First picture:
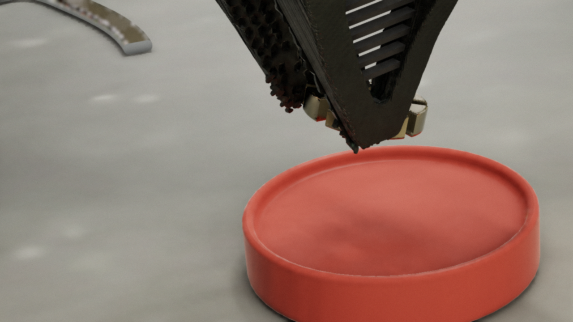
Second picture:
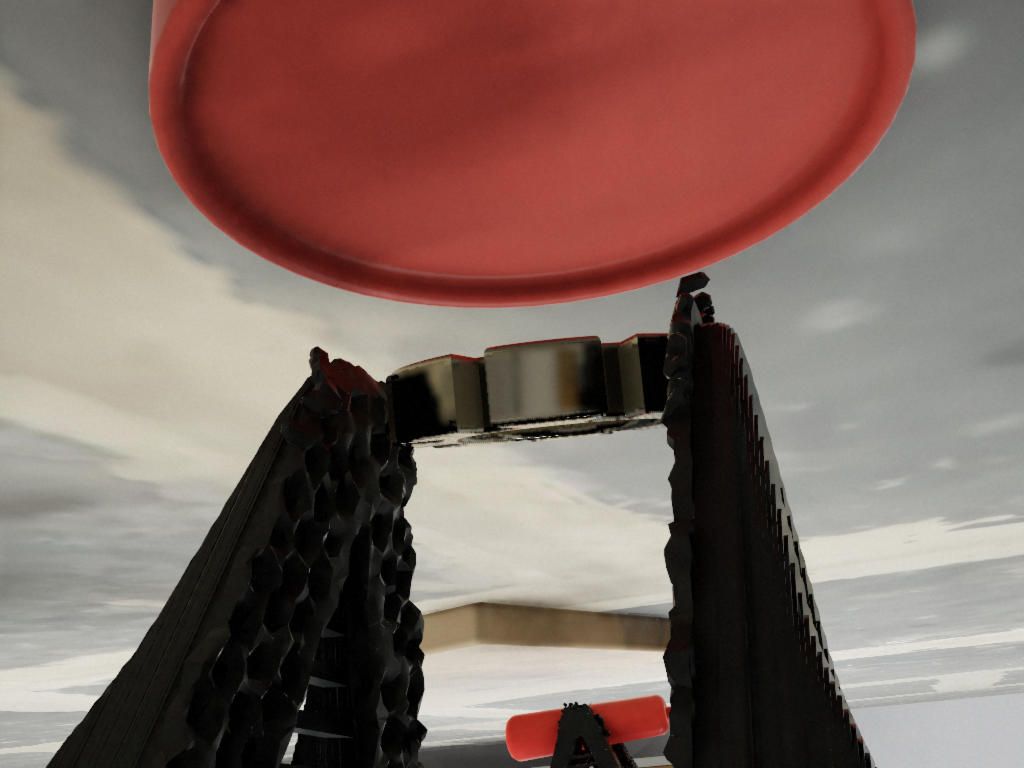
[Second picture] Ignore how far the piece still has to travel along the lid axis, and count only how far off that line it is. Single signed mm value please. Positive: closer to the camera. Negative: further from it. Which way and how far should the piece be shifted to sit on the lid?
-6.5
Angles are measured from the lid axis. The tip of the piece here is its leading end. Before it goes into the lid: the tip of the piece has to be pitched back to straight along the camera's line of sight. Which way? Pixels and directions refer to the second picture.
Away from the lens
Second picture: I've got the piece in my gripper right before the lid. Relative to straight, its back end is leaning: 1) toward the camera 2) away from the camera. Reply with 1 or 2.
2
